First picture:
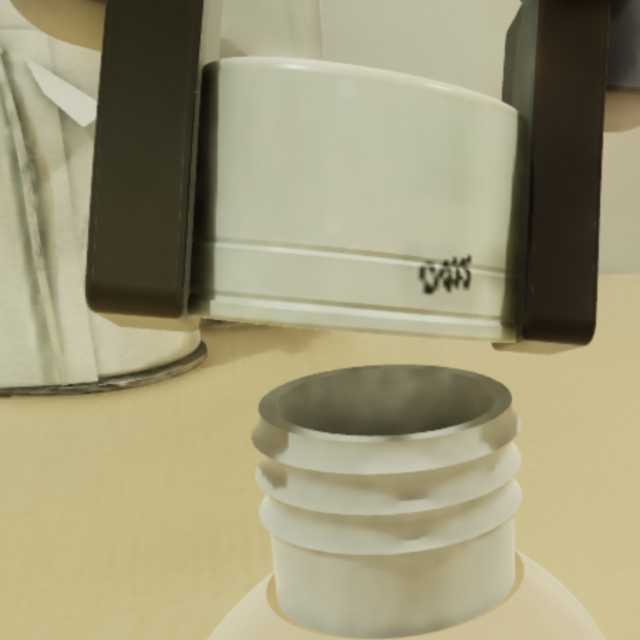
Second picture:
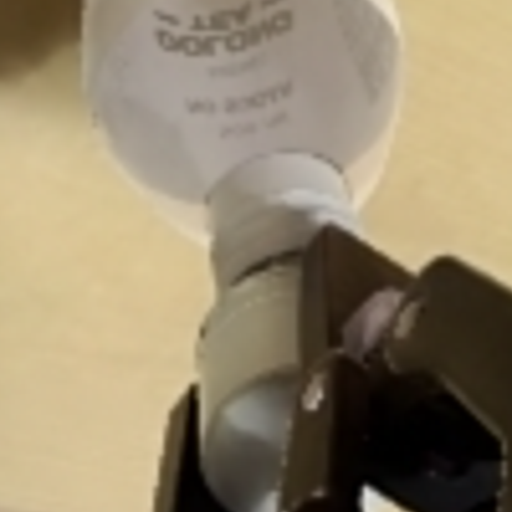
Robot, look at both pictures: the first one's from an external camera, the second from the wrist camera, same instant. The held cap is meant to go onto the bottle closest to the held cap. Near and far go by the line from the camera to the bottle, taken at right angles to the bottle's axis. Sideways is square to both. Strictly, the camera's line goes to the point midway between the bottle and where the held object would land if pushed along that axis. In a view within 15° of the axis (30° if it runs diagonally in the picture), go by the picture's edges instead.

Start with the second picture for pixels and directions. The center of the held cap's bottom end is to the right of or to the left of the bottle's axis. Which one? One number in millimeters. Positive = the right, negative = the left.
-2

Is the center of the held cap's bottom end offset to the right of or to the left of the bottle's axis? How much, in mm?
2 mm left

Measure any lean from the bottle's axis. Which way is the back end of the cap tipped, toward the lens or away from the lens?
Toward the lens

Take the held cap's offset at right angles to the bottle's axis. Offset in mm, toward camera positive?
-2 mm

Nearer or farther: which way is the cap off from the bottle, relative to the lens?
Farther
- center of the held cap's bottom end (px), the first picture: (357, 328)
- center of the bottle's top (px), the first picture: (389, 399)
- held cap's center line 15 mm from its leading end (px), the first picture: (366, 179)
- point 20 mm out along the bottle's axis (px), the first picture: (378, 207)
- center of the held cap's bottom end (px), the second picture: (296, 347)
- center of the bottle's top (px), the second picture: (299, 299)
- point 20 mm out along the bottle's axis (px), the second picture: (323, 405)
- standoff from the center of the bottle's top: 8 mm
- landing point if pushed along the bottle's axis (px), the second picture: (288, 309)
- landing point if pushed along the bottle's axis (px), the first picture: (362, 400)

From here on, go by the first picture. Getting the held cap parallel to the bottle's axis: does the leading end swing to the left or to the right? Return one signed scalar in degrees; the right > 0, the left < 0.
6.7

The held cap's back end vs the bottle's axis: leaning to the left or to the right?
right

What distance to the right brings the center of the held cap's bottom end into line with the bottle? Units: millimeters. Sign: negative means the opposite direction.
3
